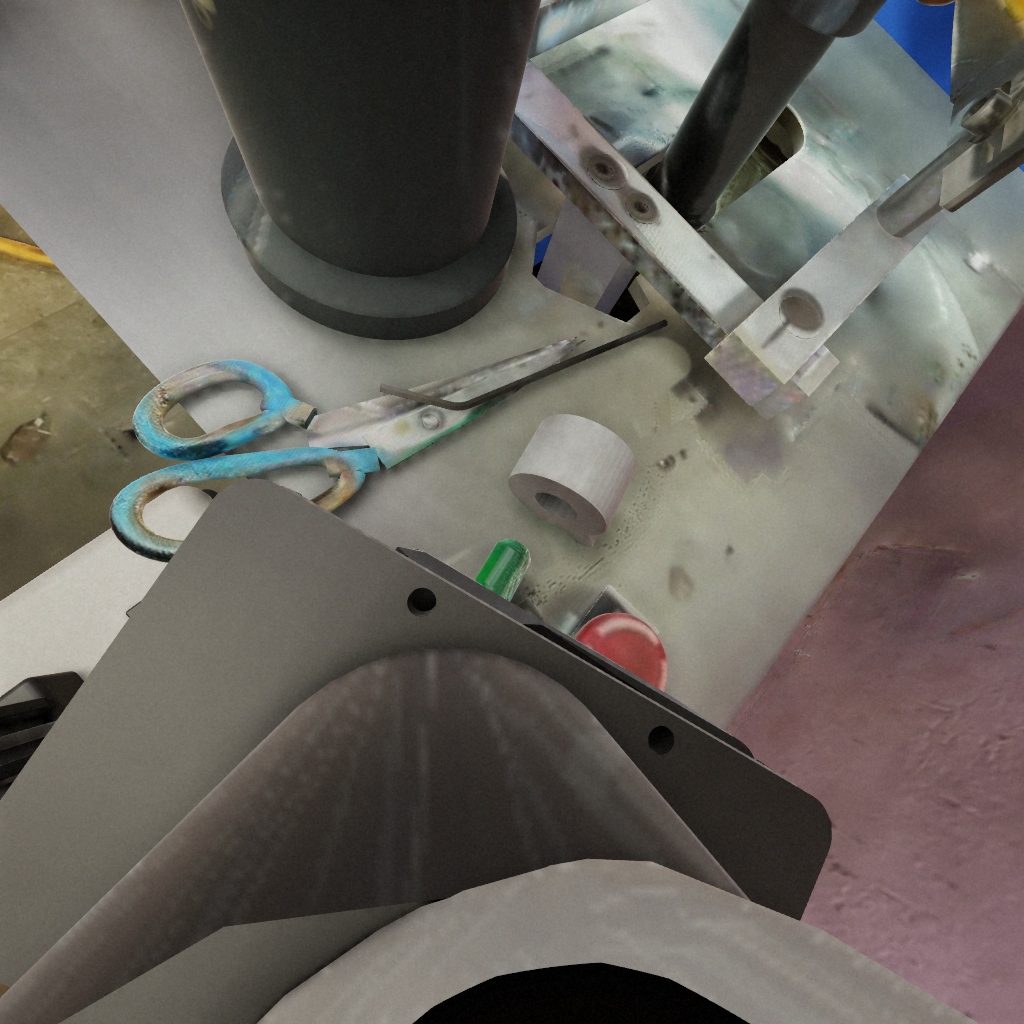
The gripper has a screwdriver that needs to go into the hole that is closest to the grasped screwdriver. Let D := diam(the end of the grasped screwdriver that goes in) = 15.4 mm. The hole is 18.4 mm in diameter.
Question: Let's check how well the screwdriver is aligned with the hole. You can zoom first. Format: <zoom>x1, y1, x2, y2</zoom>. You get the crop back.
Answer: <zoom>460, 460, 630, 630</zoom>
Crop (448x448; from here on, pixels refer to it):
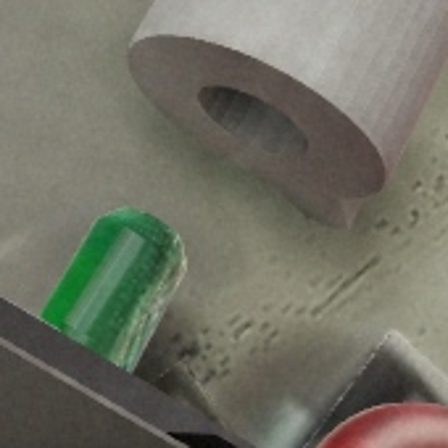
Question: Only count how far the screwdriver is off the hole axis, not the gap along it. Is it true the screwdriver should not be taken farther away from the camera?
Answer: Yes
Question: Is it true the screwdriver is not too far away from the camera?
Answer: No
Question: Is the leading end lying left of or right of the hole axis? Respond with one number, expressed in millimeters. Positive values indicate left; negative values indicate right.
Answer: +5.7
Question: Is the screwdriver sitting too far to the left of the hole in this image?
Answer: Yes
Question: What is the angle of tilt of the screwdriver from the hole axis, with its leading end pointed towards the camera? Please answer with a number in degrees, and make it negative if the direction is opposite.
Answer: 0
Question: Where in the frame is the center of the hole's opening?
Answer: (252, 121)
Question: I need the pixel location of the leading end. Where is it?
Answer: (153, 221)
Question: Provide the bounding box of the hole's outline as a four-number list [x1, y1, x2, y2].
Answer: [197, 85, 308, 155]
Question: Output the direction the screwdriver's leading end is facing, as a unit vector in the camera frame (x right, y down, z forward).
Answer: [0.48, -0.83, 0.30]
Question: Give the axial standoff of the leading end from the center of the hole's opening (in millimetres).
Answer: 20.4 mm
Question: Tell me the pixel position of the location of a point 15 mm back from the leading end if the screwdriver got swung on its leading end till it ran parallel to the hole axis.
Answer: (104, 310)
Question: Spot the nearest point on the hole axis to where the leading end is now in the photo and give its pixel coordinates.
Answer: (189, 237)
